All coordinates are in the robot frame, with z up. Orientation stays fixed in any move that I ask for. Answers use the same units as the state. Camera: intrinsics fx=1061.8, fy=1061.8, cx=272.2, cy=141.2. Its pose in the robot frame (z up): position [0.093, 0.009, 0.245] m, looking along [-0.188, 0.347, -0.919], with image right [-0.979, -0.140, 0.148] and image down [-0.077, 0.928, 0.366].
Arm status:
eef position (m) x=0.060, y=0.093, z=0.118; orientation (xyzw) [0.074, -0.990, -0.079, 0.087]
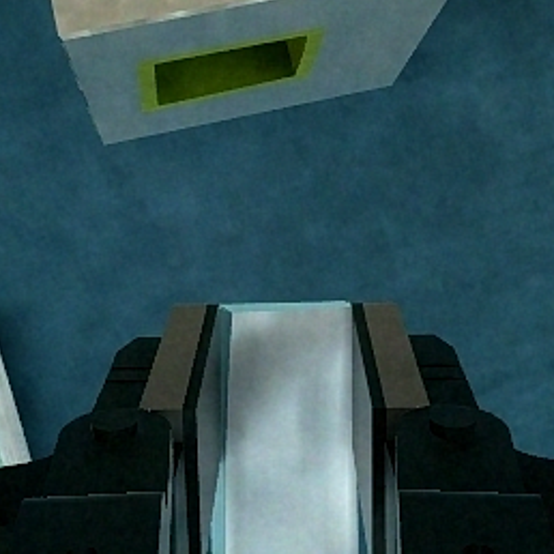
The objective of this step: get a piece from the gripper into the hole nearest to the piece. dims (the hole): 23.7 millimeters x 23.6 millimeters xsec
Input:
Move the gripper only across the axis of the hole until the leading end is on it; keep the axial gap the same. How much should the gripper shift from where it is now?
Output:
x=0.000, y=0.000, z=0.000
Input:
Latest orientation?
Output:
[0.074, -0.990, -0.079, 0.087]
